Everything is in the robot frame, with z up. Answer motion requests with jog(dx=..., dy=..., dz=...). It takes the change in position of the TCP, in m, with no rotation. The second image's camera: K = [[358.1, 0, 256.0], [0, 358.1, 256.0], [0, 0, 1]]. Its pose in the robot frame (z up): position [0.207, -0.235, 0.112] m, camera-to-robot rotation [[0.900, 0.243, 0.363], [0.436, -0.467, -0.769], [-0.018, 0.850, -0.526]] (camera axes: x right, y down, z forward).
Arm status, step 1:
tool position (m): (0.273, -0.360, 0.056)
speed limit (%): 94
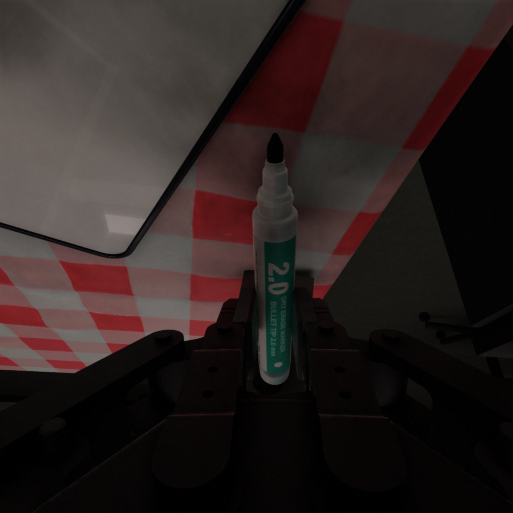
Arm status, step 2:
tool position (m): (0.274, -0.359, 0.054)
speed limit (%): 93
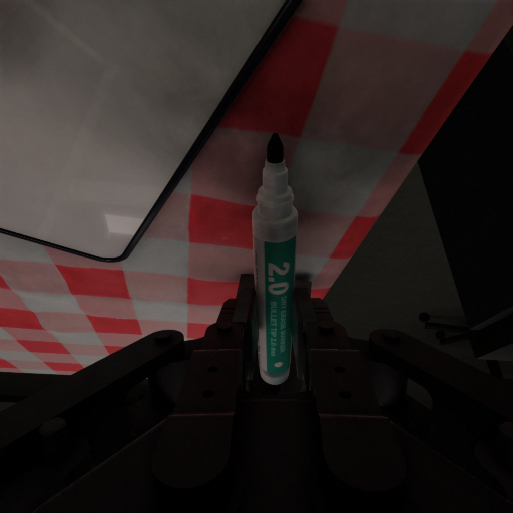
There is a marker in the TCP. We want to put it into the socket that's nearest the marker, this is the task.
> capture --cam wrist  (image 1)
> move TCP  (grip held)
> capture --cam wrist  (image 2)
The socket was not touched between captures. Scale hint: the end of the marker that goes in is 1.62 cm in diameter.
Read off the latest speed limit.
93%

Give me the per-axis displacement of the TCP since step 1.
(0.001, 0.001, -0.002)
